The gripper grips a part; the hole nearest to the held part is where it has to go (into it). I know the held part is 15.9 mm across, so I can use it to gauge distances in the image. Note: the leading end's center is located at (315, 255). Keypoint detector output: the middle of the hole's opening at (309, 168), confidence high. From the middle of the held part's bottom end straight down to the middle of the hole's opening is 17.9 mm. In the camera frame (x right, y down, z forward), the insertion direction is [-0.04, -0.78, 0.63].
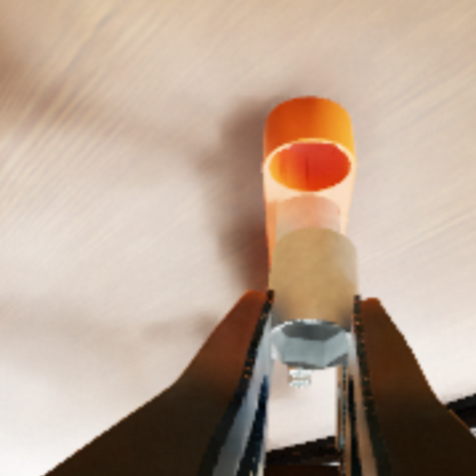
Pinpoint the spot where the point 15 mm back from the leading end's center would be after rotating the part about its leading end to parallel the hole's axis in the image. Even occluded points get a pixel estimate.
(318, 330)

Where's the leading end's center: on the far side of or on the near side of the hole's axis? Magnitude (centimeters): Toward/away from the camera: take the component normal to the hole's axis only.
0.3 cm to the far side

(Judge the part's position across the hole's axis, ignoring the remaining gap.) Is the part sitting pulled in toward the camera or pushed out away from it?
Pushed out away from the camera, 3 mm.

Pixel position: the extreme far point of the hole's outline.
(310, 191)

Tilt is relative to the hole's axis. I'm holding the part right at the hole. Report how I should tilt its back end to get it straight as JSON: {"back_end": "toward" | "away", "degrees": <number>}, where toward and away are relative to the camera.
{"back_end": "away", "degrees": 14}

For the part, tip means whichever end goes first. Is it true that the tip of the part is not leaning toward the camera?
Yes

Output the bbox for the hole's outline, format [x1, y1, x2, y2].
[269, 142, 350, 191]

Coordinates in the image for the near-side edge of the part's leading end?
(314, 224)

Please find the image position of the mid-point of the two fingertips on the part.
(312, 324)

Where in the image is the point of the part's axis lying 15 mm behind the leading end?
(312, 319)

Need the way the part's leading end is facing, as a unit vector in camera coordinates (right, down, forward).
[0.02, -0.61, 0.79]

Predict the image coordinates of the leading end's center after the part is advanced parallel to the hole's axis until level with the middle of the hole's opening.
(311, 178)
